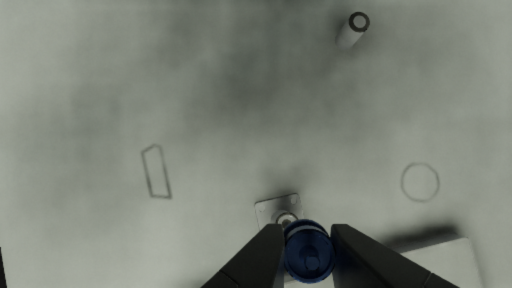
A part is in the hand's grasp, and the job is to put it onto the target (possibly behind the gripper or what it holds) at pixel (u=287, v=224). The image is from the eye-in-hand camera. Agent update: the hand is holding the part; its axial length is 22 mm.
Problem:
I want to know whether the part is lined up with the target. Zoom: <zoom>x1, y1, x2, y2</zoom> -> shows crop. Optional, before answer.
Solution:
<zoom>260, 188, 360, 288</zoom>
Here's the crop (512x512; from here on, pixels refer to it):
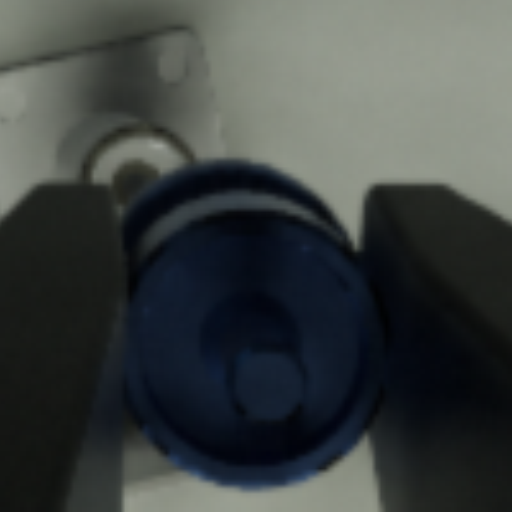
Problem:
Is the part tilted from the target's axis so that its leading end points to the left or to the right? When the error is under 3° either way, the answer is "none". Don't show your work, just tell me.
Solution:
right
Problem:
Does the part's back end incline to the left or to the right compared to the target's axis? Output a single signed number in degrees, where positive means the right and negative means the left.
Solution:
-6
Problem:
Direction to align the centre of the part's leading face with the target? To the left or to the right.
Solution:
left
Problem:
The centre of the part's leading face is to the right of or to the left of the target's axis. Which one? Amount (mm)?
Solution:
1 mm right
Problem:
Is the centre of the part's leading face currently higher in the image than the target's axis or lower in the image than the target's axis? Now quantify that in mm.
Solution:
3 mm lower
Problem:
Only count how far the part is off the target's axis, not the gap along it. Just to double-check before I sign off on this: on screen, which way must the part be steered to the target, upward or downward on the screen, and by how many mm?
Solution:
Upward, 3 mm
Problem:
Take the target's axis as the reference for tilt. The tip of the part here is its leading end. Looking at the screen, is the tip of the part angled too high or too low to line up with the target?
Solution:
Too high
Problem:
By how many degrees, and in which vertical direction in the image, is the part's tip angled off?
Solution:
3° up
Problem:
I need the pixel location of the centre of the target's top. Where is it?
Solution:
(142, 189)
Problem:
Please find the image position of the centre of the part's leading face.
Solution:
(226, 289)
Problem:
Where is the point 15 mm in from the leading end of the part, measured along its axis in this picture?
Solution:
(253, 349)
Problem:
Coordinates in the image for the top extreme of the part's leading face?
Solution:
(225, 157)
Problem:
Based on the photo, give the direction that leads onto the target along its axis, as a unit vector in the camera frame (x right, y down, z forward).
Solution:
[-0.08, 0.11, 0.99]
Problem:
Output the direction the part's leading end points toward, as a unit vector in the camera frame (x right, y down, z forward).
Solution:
[0.04, 0.06, 1.00]
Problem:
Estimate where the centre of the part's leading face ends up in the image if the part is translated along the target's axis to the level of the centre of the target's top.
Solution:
(162, 242)
